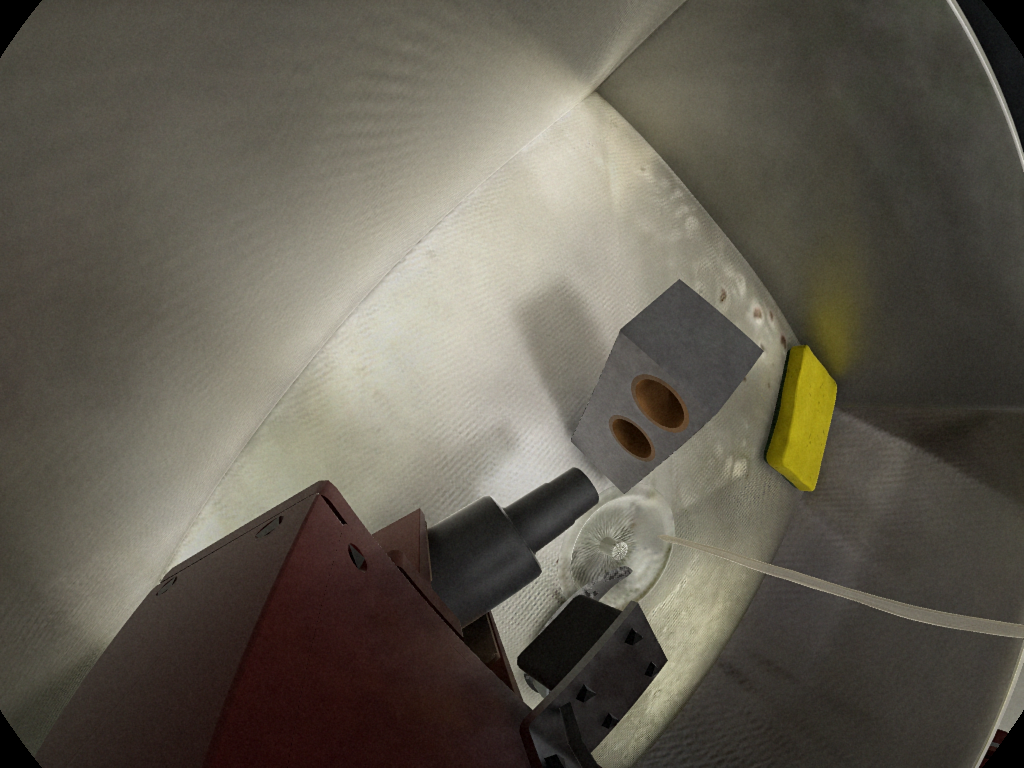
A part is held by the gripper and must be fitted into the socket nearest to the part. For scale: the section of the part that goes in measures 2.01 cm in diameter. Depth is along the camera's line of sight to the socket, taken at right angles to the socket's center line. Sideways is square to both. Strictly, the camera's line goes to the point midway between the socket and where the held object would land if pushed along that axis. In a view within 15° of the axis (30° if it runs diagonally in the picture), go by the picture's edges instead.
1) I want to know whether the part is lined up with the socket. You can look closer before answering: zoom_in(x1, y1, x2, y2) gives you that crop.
zoom_in(370, 350, 690, 670)
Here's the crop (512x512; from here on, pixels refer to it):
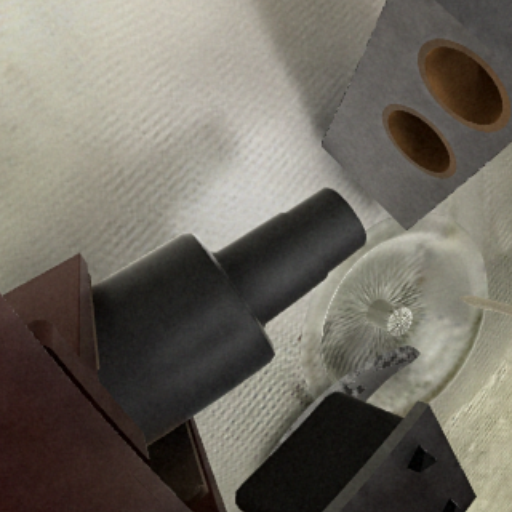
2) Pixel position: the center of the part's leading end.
(346, 214)
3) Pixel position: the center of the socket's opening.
(418, 142)
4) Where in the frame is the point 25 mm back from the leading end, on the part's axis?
(261, 274)
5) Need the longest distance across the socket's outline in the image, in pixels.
80
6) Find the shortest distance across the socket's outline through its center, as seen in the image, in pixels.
37
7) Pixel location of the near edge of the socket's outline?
(431, 128)
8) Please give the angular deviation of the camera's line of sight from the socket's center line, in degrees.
63.1
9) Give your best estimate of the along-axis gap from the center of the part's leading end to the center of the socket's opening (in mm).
32
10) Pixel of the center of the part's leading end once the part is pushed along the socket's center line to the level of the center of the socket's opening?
(429, 132)
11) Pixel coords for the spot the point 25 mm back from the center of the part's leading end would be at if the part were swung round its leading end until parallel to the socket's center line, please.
(271, 284)
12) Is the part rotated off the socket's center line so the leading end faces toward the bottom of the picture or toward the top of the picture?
Down
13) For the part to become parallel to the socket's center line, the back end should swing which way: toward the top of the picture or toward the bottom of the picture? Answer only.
Down
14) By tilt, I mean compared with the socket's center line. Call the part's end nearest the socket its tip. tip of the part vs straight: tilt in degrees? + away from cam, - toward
-4.0°
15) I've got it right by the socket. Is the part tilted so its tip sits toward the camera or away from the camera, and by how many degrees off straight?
Tip toward the camera, 4.0°
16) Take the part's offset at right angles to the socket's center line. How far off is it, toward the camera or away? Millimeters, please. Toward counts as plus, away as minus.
+8 mm
